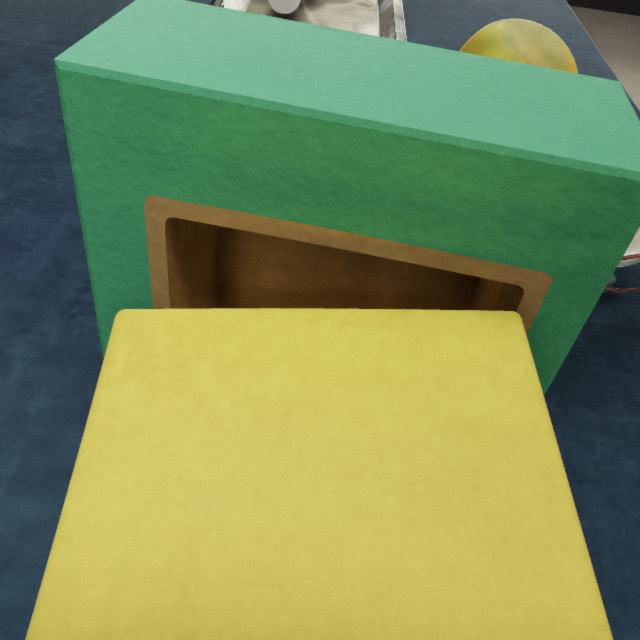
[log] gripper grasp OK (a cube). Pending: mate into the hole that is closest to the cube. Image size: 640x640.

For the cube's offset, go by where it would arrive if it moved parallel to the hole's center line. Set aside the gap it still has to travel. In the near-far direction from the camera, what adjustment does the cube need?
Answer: Move it farther from the camera.
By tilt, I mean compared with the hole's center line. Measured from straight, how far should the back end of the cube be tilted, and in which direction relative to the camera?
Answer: 4.4°, toward the camera
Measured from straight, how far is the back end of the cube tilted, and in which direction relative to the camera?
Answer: 4.4°, away from the camera
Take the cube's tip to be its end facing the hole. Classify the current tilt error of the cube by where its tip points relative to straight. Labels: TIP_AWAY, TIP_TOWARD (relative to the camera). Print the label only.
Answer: TIP_TOWARD
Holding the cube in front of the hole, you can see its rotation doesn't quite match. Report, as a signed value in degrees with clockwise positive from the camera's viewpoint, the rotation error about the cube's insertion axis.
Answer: -5.6 degrees
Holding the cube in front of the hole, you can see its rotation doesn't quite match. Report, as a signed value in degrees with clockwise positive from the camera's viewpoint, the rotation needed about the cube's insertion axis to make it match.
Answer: +5.6 degrees
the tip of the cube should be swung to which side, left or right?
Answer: right
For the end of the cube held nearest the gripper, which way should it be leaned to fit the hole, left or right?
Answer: left
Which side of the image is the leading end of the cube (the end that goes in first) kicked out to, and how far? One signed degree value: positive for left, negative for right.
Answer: 10.6°
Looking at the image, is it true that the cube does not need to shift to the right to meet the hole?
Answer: Yes
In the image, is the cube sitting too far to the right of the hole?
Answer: Yes
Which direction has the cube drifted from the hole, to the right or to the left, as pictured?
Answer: It has drifted to the right.
